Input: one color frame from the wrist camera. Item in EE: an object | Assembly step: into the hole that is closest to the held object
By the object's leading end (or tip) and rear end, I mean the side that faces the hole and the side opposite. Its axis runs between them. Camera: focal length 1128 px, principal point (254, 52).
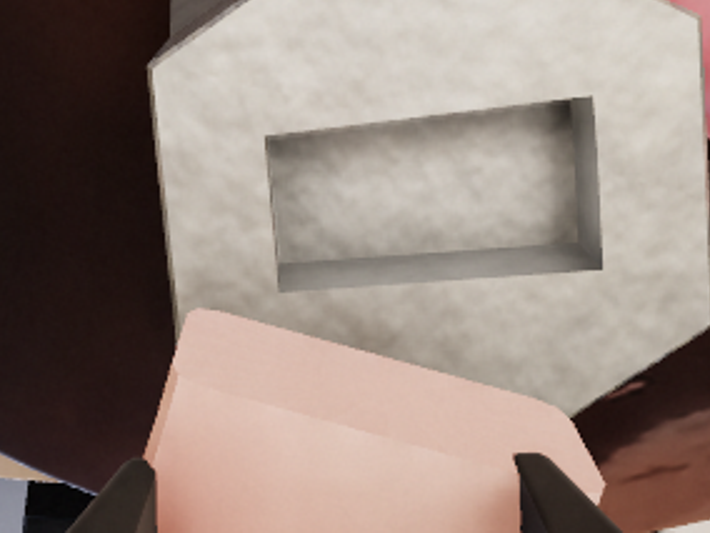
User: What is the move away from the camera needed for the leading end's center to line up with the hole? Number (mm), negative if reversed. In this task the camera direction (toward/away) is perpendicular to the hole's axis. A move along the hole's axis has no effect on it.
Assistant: -15.0
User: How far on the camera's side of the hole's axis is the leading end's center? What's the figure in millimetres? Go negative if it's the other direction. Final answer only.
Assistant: -15.0
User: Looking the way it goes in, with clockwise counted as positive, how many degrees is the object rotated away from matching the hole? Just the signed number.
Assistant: +22
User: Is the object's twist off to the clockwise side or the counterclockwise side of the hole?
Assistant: clockwise
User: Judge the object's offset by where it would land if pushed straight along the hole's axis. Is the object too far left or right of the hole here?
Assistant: left
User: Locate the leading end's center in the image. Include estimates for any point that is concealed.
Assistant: (347, 442)
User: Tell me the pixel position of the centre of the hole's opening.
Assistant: (434, 197)
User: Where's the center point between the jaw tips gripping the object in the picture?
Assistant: (336, 509)
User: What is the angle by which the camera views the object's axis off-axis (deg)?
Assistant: 26°
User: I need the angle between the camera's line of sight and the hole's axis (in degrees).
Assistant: 17°
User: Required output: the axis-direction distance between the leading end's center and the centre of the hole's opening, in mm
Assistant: 24.7 mm
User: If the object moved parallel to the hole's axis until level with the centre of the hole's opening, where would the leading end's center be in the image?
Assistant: (335, 348)
